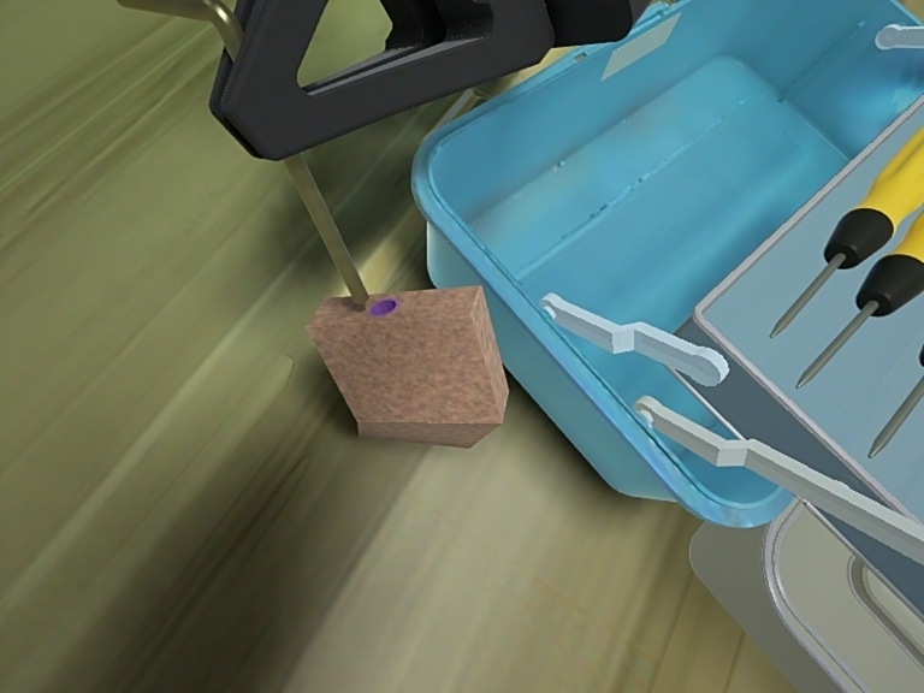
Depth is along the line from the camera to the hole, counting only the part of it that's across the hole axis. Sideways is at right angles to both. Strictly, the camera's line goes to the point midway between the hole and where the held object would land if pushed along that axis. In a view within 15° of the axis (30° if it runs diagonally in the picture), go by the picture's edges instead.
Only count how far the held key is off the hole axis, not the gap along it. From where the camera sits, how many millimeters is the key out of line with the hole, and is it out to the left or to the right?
5 mm, to the left
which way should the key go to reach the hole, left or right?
right
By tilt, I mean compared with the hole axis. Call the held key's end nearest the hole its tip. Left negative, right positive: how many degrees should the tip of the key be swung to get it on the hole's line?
-2°
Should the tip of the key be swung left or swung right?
It should be swung left.
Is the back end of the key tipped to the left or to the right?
left
